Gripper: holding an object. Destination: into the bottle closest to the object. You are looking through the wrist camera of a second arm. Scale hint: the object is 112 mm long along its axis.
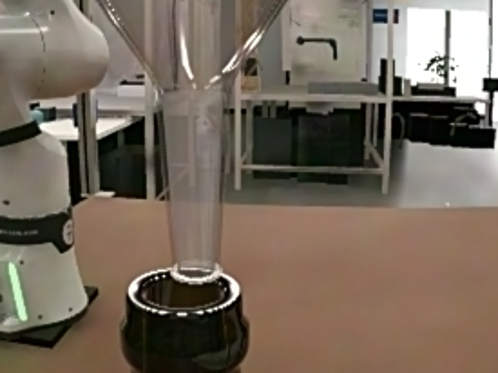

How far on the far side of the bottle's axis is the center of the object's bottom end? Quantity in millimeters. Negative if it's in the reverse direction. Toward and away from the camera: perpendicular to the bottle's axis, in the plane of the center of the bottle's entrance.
-3.7
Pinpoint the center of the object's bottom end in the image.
(196, 274)
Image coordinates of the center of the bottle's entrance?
(183, 289)
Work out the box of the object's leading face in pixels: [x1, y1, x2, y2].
[170, 264, 222, 285]
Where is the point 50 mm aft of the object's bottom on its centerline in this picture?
(192, 60)
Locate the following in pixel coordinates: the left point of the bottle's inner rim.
(142, 290)
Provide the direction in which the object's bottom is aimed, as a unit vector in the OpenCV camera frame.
[0.00, 0.99, 0.17]
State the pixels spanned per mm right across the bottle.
4.1
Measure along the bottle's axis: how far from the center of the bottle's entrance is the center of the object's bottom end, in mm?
5.5 mm
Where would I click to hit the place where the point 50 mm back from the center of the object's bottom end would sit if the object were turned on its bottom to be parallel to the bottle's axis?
(193, 60)
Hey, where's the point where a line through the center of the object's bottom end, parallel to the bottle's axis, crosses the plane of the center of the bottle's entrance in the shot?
(196, 295)
